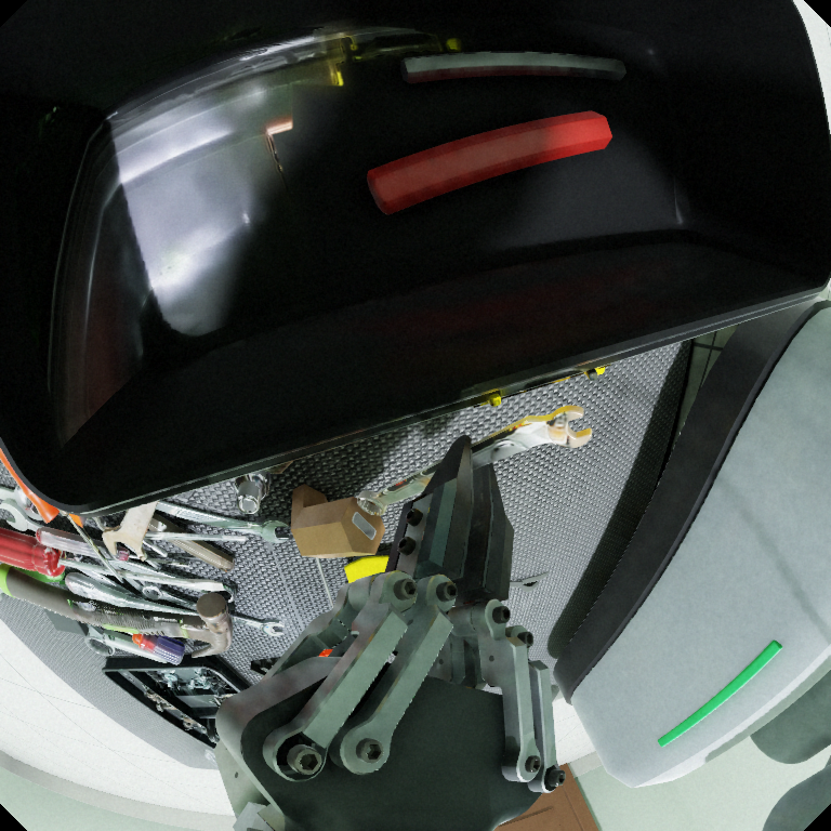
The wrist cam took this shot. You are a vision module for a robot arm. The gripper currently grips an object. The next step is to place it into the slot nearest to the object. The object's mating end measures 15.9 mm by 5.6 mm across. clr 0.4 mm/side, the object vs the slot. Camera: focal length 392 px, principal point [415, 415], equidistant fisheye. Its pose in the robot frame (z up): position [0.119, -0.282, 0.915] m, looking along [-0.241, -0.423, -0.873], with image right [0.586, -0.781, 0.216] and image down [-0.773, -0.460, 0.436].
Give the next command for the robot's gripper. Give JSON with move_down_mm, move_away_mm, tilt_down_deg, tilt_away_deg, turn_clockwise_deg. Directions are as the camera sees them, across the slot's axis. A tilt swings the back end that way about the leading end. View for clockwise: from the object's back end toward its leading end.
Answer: {"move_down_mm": 10.3, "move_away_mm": 0.0, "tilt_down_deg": 5, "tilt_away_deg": 13, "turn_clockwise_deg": 1}
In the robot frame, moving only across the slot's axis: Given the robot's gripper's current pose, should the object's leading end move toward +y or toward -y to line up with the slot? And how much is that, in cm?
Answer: -y, 0.52 cm
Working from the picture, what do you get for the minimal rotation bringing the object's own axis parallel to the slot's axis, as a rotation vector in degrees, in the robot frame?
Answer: [8, 3, -11]
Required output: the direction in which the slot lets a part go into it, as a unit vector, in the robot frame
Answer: [-0.82, 0.24, -0.52]
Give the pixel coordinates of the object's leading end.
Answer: [364, 506]
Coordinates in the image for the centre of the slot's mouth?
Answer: [364, 526]
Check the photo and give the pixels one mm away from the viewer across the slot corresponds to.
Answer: 1.3
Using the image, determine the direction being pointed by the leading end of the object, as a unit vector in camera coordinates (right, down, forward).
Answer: [-0.61, 0.38, 0.70]
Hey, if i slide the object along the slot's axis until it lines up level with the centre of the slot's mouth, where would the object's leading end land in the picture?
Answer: [360, 507]
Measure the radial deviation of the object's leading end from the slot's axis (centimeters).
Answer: 1.03 cm
